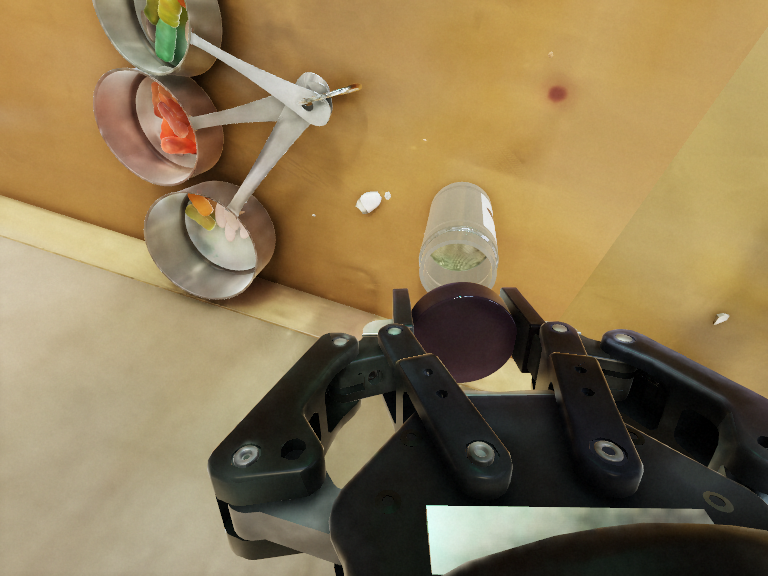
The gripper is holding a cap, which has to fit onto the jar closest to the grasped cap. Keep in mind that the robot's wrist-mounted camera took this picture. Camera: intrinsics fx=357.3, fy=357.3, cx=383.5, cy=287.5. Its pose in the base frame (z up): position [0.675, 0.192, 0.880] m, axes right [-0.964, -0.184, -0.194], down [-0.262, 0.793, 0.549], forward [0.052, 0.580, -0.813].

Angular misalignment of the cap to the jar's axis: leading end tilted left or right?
Left
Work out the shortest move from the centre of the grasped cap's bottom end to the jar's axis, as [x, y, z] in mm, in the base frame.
[2.8, -4.9, 0.0]
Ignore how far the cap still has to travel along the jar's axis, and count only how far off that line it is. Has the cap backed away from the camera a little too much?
Yes
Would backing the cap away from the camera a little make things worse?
Yes
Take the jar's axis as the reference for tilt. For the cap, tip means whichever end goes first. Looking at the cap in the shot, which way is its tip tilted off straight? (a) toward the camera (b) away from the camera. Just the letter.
b
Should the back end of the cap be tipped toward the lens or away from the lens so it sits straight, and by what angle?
Away from the lens, 5°
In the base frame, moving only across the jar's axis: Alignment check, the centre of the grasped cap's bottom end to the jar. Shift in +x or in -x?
+x
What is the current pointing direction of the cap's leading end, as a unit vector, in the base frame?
[0.16, 0.13, -0.98]
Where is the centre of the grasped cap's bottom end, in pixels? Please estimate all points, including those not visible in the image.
(457, 326)
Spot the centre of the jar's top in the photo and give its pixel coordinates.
(457, 274)
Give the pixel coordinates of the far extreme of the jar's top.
(455, 305)
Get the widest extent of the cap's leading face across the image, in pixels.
103 px
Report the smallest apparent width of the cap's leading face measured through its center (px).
83 px
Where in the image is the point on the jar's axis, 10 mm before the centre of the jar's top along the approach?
(456, 284)
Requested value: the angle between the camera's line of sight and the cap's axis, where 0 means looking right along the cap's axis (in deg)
36°
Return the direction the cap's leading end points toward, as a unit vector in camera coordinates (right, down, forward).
[0.01, -0.48, 0.88]
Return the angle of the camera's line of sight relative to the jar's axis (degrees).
31°
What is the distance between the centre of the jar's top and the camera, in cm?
18.5 cm
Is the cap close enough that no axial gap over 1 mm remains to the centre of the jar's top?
No
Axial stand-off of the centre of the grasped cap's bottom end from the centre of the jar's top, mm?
34.8 mm
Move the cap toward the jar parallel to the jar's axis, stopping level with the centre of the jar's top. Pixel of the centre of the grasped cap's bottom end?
(459, 283)
